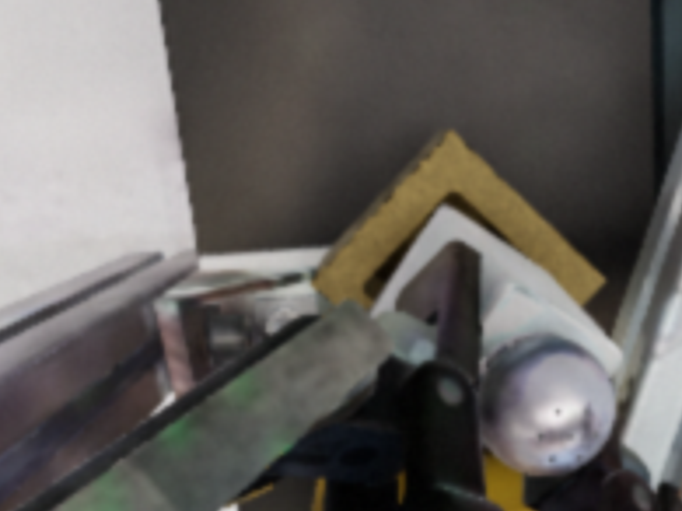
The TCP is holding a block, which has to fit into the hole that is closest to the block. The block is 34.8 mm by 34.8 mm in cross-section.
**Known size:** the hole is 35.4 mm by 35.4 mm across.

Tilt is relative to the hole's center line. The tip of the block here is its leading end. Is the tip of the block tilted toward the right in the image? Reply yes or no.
no
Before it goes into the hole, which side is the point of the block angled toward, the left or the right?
It's angled toward the left.
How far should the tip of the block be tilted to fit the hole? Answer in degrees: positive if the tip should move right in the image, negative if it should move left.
+8°
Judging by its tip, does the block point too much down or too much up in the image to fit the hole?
up
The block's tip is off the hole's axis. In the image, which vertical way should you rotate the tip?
Down
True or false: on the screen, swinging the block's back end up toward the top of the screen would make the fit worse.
False
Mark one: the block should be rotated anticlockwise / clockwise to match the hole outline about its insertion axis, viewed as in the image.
clockwise
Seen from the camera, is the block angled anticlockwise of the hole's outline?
Yes
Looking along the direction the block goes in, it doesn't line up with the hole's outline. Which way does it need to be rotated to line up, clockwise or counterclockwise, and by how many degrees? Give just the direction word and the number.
clockwise 8
